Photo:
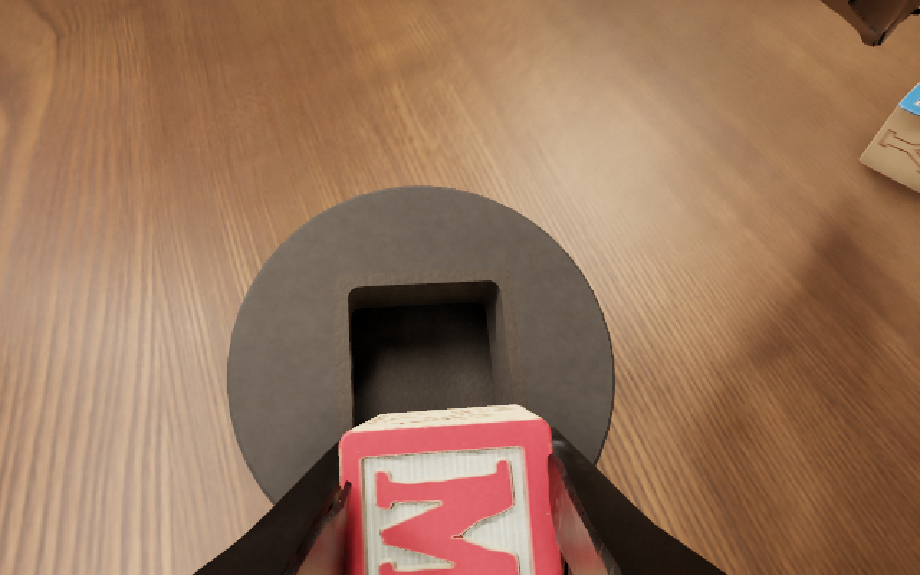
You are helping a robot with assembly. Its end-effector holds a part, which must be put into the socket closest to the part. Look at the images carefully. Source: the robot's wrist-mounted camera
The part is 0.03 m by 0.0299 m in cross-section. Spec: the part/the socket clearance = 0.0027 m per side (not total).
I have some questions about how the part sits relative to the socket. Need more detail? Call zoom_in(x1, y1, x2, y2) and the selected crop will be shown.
zoom_in(290, 145, 720, 575)
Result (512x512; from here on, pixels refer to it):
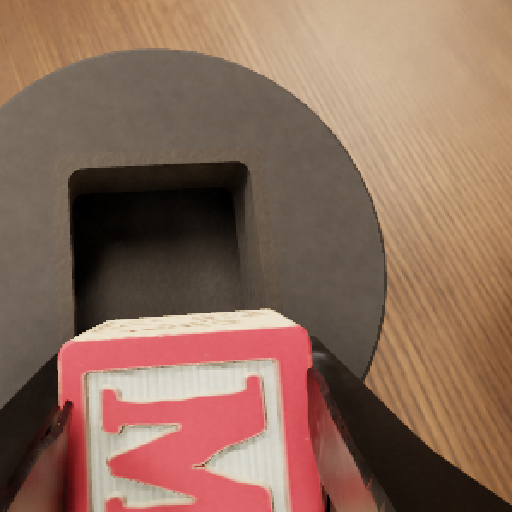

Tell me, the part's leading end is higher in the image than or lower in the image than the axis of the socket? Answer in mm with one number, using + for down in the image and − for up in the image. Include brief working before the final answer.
Leading end at [195, 409], socket at [167, 254]
Gap along the axis ≈ 10.9 mm
Pushed straight in, it lands at [186, 407]
Its miss has a component of 152.9 px down in the image
Scale that way ≈ 5.66 px/mm
Offset = 152.9 / 5.66 = 27.0 mm
So: 27.0

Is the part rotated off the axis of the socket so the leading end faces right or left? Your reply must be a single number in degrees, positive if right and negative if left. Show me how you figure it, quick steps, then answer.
Leading end at [195, 409]
30 mm back along its center line: [191, 464]
If it were straight, that would be at [230, 419]
The difference has a component of 38.6 px left
At about 8.52 px/mm, that's 38.6 / 8.52 = 4.5 mm
Its tail end leans asin(4.5 / 30) = 9° that way, so its leading end points right
So: 9

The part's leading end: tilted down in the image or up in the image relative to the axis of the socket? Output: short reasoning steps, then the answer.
Leading end at [195, 409]
30 mm back along its center line: [191, 464]
If it were straight, that would be at [230, 419]
The difference has a component of 44.7 px down in the image
At about 9.31 px/mm, that's 44.7 / 9.31 = 4.8 mm
Its tail end leans asin(4.8 / 30) = 9° that way, so its leading end points up in the image
So: up

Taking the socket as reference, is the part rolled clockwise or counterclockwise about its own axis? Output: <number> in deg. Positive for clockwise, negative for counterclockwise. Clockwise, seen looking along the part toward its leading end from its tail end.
1

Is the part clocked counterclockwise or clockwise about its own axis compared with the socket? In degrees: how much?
clockwise, 1°
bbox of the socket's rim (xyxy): [67, 160, 271, 361]
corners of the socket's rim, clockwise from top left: [67, 168], [248, 160], [271, 342], [75, 361]
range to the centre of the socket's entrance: 12.5 cm
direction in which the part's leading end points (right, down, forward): [0.00, 0.15, 0.99]
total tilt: 13°
